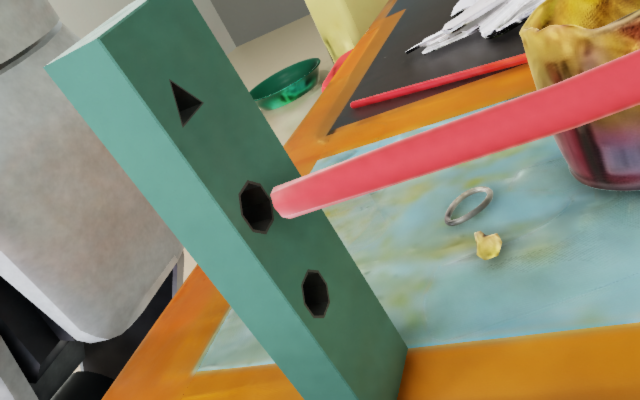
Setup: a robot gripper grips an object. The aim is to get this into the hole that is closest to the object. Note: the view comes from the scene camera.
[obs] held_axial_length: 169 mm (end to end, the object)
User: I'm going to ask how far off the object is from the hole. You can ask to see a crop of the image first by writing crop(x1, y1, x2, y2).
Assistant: crop(190, 140, 360, 310)
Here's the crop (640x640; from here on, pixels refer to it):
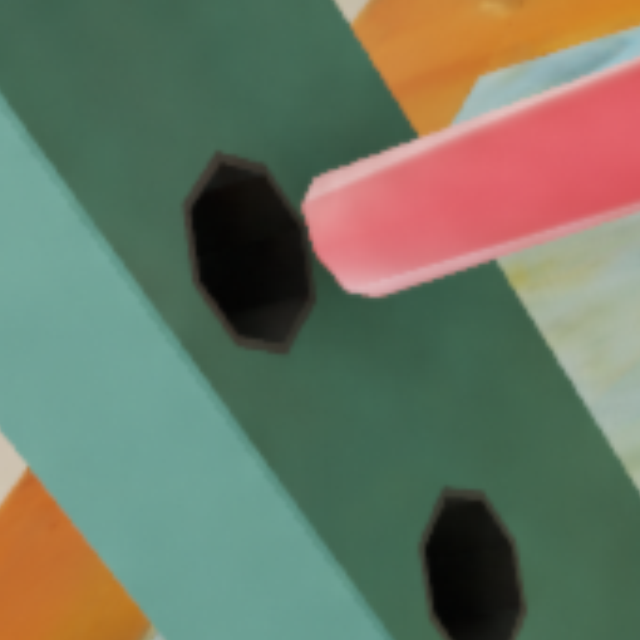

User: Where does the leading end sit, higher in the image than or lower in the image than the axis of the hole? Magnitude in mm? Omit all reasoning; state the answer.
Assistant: Lower, 1 mm

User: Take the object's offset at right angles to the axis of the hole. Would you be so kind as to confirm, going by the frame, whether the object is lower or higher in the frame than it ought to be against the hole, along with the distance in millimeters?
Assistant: Lower, 1 mm

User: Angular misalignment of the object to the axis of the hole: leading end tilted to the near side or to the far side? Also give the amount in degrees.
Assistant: Far side, 3 degrees

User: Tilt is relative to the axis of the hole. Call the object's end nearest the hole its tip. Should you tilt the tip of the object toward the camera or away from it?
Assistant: toward

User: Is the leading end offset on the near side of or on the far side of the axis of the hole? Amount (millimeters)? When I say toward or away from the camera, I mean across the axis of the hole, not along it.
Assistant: Near side, 1 mm

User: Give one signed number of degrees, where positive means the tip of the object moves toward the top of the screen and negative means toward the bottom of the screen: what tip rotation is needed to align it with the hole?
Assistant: 5

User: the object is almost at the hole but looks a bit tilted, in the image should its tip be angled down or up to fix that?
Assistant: its tip should be angled up.
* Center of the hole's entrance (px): (251, 253)
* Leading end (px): (341, 239)
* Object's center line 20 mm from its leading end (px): (564, 151)
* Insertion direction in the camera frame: [-0.84, 0.22, 0.50]
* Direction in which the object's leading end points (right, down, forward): [-0.79, 0.30, 0.54]
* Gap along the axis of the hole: 9 mm
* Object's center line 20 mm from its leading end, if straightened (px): (579, 175)
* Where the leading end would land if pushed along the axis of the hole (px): (243, 266)
